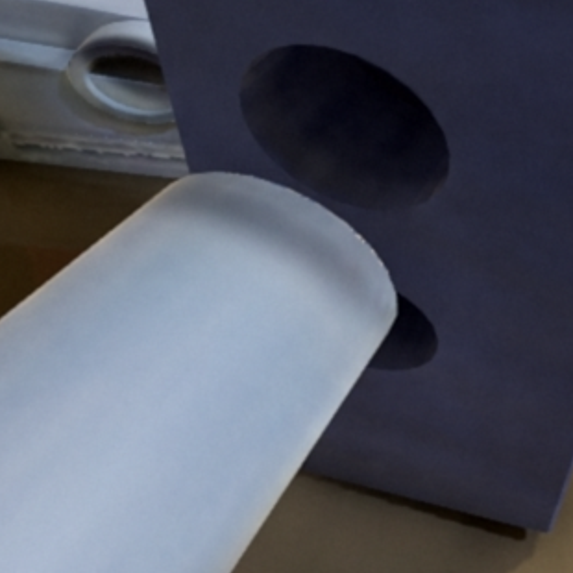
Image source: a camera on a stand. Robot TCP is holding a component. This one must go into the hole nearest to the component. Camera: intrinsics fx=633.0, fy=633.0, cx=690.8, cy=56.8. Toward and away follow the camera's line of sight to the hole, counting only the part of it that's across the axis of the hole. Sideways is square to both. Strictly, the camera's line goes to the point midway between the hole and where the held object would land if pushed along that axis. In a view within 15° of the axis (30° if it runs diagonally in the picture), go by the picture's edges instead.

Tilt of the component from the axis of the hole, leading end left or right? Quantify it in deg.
3° right

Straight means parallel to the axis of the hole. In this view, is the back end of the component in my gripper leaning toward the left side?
Yes

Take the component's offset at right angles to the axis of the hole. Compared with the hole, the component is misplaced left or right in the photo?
Right

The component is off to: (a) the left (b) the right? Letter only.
b

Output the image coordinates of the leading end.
(282, 262)

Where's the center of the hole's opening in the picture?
(345, 135)

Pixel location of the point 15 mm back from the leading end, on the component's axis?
(136, 425)

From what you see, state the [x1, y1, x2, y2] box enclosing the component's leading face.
[163, 167, 399, 341]

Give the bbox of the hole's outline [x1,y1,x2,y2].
[238, 43, 450, 211]

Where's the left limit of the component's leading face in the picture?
(167, 189)

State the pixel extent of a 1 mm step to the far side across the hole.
5.8

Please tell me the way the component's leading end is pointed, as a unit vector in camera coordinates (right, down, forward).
[0.17, -0.52, 0.84]

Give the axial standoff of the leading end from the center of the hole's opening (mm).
16.1

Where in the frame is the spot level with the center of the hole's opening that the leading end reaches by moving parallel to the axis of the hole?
(376, 147)

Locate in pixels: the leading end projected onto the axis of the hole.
(244, 248)
